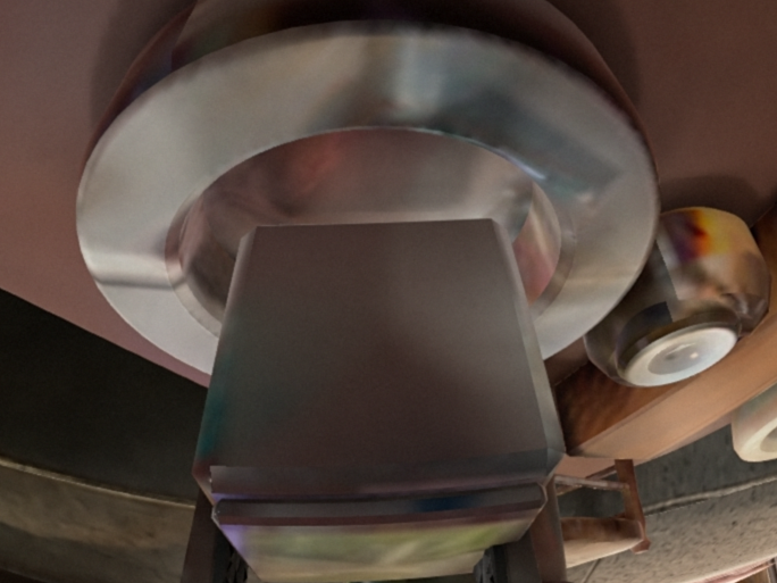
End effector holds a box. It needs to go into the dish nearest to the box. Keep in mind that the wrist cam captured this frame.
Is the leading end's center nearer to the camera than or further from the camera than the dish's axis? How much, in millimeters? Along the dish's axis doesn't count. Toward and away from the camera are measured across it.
nearer, 8.1 mm

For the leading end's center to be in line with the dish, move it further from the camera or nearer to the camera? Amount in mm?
further, 8.1 mm

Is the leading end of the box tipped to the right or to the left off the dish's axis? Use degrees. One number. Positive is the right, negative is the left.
-1

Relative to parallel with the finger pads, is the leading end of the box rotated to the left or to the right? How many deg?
left, 1 degree

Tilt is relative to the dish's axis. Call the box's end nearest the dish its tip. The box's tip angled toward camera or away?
away

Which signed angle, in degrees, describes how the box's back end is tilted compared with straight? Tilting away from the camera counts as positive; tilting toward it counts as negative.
-2°

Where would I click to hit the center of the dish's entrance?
(370, 283)

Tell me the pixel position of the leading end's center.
(370, 303)

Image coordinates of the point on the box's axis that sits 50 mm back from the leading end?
(381, 501)

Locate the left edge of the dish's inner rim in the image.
(172, 286)

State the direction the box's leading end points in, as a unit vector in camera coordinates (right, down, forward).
[-0.01, -0.64, 0.77]

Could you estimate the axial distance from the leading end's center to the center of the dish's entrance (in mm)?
11.6 mm

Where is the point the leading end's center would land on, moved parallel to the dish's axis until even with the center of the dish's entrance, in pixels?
(369, 265)
